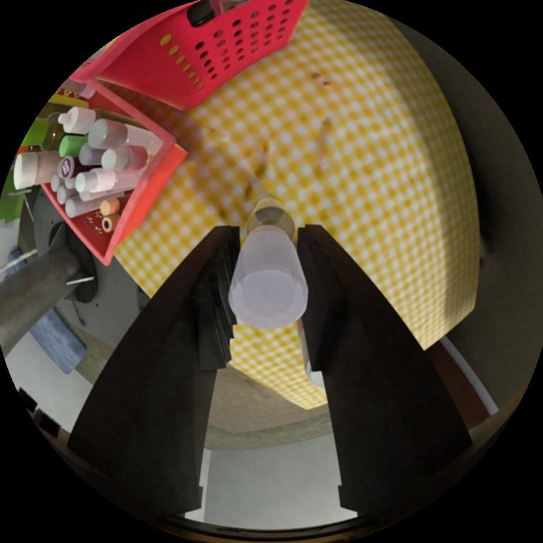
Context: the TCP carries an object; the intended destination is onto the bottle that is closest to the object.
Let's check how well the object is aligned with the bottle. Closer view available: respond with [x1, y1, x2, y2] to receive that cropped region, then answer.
[180, 180, 320, 320]
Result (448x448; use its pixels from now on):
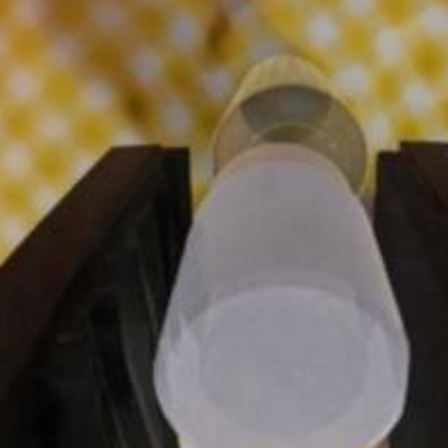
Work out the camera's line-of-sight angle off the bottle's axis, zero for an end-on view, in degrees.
15
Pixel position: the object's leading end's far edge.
(283, 281)
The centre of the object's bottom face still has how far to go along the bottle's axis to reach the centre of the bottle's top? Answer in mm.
Hard to tell when looking along the axis: roughly 10 to 22 mm. A side view would settle it.
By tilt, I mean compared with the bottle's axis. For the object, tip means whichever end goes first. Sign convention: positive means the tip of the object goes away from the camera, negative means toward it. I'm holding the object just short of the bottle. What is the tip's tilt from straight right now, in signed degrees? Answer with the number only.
-2
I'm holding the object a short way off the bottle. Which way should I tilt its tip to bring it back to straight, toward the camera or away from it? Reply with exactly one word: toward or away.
away
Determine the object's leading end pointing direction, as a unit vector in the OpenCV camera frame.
[-0.02, -0.47, 0.88]
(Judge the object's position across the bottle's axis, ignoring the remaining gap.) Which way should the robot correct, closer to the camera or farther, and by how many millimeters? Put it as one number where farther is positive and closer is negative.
-2.5 mm
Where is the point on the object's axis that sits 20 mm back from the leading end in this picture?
(281, 272)
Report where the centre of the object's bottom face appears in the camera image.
(280, 215)
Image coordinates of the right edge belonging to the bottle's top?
(342, 171)
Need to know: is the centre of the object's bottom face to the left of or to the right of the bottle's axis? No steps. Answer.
left
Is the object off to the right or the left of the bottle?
It's off to the left.
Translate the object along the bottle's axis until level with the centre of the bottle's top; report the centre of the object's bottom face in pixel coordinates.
(279, 187)
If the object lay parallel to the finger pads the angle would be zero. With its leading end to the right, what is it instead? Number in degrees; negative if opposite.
-1
